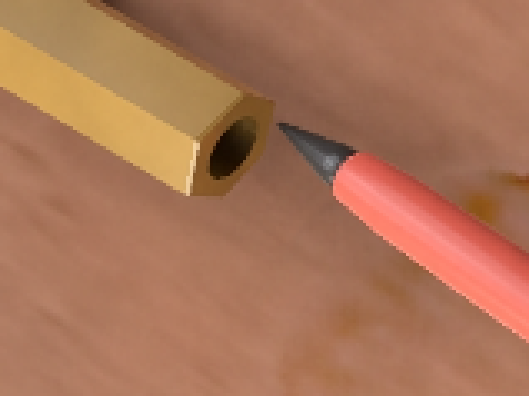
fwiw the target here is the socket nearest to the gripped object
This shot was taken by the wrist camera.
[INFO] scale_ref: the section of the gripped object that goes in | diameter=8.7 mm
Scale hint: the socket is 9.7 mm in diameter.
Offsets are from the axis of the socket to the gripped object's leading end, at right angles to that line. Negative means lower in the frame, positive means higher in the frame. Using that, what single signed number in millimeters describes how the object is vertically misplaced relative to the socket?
+6 mm
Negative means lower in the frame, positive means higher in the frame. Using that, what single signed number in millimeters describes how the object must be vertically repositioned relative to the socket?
-6 mm
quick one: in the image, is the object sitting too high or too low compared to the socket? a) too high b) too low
a
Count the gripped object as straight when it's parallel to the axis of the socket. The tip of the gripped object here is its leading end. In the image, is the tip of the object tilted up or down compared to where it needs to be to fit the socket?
up
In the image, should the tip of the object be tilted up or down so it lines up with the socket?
down
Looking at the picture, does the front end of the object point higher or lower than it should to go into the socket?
higher
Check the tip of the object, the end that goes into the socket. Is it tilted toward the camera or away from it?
Away from it
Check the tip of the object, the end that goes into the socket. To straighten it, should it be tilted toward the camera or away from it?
Toward the camera
